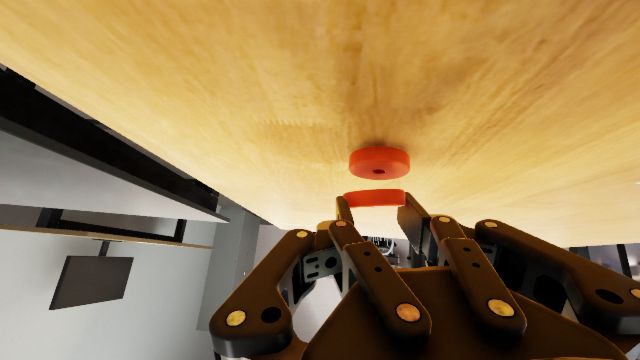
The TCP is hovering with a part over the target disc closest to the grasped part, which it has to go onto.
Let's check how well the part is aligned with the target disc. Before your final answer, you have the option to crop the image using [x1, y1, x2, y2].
[320, 130, 430, 240]
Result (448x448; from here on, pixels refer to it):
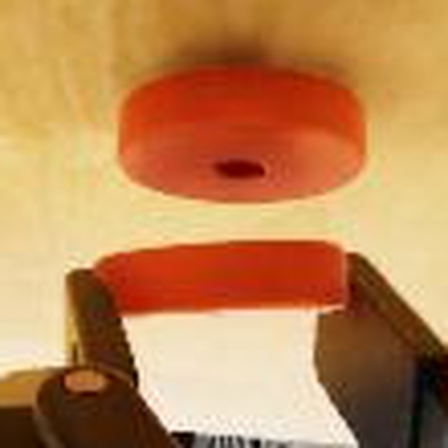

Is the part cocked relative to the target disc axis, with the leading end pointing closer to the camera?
yes

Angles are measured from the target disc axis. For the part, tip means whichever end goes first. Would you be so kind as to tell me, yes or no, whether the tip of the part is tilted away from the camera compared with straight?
No

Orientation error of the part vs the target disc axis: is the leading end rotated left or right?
left

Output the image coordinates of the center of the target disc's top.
(238, 170)

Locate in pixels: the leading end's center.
(216, 252)

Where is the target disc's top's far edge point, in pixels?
(236, 206)

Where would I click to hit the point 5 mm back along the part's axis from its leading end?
(218, 284)

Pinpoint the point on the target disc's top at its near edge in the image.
(240, 125)

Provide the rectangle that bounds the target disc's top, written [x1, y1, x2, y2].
[116, 125, 366, 206]

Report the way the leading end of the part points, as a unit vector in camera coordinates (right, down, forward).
[-0.04, -0.99, 0.14]

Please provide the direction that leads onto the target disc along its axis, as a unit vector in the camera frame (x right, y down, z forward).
[0.08, -0.95, 0.29]

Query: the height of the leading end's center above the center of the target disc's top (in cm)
1.3 cm

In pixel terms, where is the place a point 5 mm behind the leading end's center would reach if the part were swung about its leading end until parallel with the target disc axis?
(215, 284)

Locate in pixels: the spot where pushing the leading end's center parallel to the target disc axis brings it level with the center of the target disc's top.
(218, 174)
